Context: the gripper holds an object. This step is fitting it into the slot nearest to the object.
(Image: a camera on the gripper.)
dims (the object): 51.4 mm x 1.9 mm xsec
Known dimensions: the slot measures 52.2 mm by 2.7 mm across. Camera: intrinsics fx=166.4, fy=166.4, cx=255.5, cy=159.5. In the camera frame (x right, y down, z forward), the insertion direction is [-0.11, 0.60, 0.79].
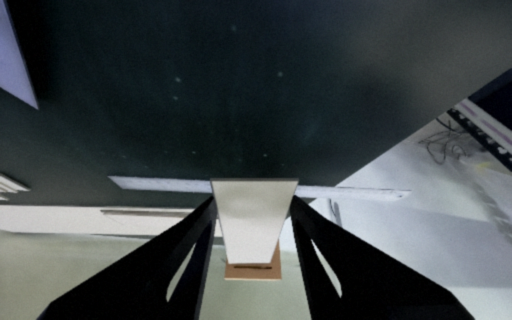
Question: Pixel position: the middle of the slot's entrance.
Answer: [253, 267]
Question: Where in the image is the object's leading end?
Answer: [249, 262]
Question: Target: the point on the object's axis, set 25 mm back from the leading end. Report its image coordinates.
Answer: [249, 256]
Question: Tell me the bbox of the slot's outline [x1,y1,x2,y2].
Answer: [234, 265, 271, 268]
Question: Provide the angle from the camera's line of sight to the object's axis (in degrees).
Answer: 15
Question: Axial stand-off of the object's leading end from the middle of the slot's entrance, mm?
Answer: Can't tell exactly from nearly end-on: about 6 to 35 mm. A look from the side would help.
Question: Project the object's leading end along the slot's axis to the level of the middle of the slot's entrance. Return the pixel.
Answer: [247, 265]
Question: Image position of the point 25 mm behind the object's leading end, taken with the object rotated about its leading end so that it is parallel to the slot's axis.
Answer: [251, 259]
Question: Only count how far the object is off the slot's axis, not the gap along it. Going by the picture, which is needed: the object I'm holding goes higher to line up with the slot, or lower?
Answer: lower
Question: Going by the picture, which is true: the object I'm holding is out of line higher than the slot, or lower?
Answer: higher
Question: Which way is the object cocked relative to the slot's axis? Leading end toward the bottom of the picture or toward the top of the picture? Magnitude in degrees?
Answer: 9° down
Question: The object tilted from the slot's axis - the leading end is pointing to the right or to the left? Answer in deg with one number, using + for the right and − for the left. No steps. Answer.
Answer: 4
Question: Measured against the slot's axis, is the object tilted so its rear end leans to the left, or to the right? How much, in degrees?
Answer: 4° left
